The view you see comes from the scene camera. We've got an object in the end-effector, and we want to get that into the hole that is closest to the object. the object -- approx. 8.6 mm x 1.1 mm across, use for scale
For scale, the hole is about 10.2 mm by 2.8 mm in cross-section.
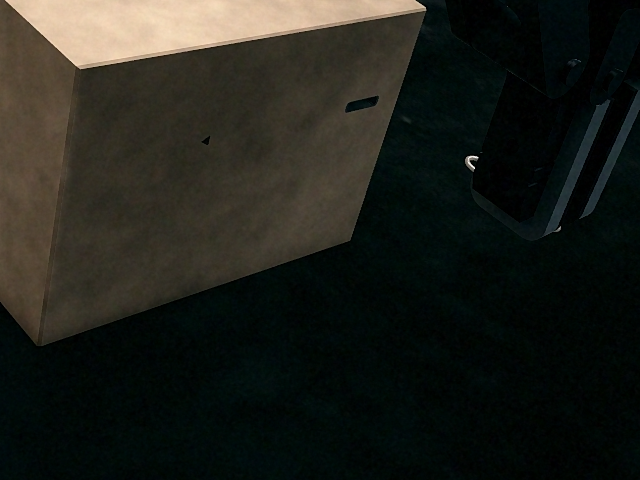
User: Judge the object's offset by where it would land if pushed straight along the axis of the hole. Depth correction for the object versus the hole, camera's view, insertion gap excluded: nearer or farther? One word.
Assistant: nearer

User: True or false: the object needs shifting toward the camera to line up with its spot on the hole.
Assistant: True

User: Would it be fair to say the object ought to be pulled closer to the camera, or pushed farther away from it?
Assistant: pulled

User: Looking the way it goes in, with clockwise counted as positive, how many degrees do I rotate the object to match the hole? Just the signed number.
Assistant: -9

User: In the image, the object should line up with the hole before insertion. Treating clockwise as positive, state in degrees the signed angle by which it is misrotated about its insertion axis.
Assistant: +9°

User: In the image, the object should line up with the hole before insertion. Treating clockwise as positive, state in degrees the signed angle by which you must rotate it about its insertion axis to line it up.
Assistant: -9°

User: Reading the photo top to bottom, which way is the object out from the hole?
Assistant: Toward the top

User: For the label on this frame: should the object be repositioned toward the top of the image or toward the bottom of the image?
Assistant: Bottom

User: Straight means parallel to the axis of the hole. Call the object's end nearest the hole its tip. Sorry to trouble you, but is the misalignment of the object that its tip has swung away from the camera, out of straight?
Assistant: No

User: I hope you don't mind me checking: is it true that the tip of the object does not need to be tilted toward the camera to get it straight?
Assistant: Yes

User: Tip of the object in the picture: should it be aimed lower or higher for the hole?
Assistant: lower

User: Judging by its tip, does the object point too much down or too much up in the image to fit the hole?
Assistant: up
